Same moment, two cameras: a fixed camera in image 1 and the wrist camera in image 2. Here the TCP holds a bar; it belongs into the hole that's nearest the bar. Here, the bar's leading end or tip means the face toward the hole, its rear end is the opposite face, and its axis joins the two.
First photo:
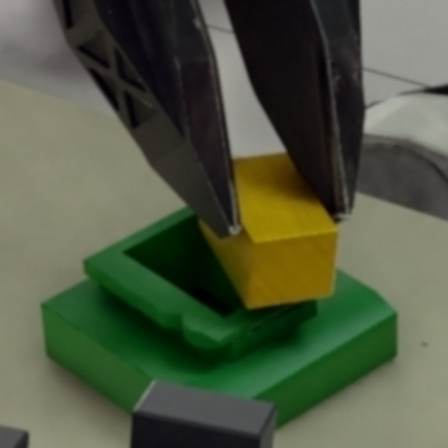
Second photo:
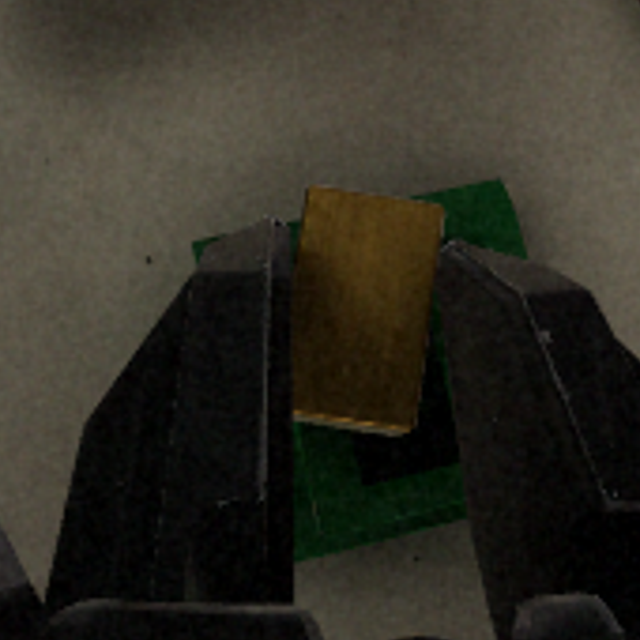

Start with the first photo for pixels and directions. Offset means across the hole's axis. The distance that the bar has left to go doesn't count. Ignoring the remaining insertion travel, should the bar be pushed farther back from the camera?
Yes.

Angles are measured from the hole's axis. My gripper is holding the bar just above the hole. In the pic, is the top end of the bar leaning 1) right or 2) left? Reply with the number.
1

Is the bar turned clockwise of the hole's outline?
Yes.

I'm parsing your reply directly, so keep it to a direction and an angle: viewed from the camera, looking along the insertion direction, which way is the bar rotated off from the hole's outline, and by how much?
clockwise 22.4°

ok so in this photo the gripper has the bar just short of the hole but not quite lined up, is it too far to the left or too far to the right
too far to the right

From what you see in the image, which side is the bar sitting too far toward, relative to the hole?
The right

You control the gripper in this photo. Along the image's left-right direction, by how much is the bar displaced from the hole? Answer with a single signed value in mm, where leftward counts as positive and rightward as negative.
-9.6 mm

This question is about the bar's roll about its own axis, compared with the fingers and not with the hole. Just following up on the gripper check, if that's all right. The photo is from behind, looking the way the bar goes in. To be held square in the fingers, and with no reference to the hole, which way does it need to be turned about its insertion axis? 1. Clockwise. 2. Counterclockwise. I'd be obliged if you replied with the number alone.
2

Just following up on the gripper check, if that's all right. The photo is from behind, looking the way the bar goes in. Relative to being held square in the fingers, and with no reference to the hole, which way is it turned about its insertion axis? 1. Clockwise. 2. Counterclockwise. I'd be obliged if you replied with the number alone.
1

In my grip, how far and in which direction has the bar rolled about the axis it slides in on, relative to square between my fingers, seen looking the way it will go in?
9.2° clockwise
